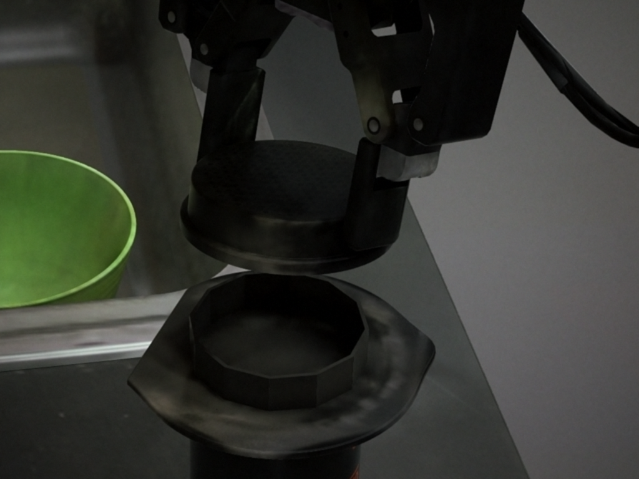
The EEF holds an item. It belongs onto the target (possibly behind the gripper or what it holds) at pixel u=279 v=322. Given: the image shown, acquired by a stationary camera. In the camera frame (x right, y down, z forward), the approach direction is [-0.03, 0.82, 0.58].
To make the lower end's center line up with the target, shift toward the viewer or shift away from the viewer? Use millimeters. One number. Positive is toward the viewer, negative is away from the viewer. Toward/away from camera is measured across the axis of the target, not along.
3.3

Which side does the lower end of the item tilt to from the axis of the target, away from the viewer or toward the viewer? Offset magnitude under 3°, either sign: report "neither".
toward

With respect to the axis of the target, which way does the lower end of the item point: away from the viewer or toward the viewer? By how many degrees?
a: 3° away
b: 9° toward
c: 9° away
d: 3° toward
b

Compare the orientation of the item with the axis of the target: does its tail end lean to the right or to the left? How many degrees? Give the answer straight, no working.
2° right

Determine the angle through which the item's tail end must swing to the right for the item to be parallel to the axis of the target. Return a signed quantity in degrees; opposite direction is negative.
-2
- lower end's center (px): (287, 226)
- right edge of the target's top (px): (369, 324)
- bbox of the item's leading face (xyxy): [179, 180, 395, 277]
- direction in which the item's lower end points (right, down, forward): [-0.06, 0.89, 0.45]
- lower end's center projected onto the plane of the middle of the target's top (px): (285, 316)
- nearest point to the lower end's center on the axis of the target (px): (281, 232)
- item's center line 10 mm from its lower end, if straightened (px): (288, 202)
